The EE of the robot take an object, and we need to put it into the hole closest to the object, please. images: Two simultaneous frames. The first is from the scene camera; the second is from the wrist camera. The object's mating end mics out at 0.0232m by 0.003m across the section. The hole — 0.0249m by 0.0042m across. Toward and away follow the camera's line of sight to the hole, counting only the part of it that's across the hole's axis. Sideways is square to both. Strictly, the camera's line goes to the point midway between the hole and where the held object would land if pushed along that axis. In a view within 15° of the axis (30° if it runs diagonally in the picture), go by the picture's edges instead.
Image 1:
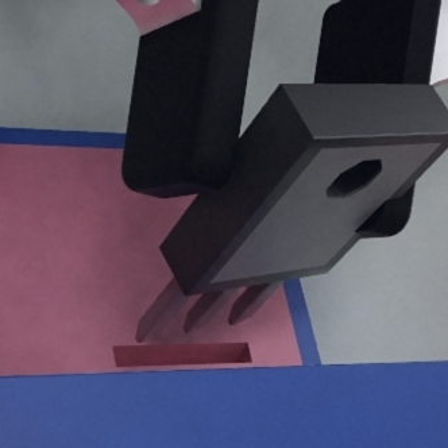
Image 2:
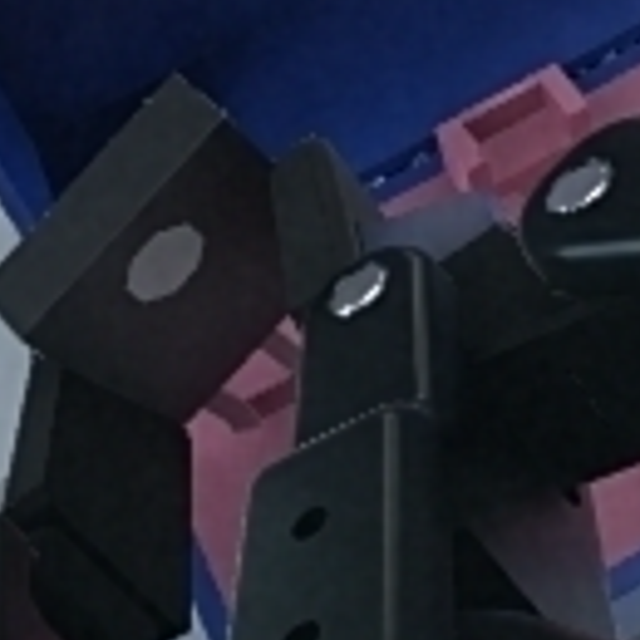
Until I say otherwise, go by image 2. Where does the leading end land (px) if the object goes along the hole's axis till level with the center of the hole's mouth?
(317, 387)
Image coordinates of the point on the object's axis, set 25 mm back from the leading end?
(225, 304)
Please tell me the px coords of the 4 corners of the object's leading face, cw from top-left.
(359, 303), (369, 311), (256, 434), (248, 425)
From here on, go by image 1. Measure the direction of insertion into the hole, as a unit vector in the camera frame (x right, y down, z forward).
[-0.30, 0.43, 0.85]
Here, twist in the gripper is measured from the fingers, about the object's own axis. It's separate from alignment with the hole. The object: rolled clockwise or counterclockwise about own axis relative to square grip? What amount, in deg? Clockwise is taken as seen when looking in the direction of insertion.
18° counterclockwise
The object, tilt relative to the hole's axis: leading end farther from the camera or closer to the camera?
Closer
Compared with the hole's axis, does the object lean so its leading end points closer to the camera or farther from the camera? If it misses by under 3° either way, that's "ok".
Closer
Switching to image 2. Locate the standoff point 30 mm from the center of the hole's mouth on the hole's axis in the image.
(247, 264)
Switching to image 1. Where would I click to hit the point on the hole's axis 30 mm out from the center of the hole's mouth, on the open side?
(240, 261)
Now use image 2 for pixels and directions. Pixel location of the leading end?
(308, 369)
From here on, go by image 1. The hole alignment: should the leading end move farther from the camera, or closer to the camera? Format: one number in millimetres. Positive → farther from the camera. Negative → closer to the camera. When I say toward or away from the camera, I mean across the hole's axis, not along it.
-1
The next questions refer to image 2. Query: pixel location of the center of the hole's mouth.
(307, 381)
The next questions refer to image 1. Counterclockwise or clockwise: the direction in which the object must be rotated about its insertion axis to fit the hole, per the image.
clockwise
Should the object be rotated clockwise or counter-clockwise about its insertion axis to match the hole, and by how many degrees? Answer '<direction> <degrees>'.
clockwise 16
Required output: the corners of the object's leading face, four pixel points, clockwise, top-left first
(132, 336), (232, 317), (236, 326), (137, 345)
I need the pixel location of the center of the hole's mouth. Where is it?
(184, 354)
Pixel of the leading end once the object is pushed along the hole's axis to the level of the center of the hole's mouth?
(177, 346)
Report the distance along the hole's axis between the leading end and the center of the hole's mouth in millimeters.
5 mm
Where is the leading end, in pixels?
(186, 331)
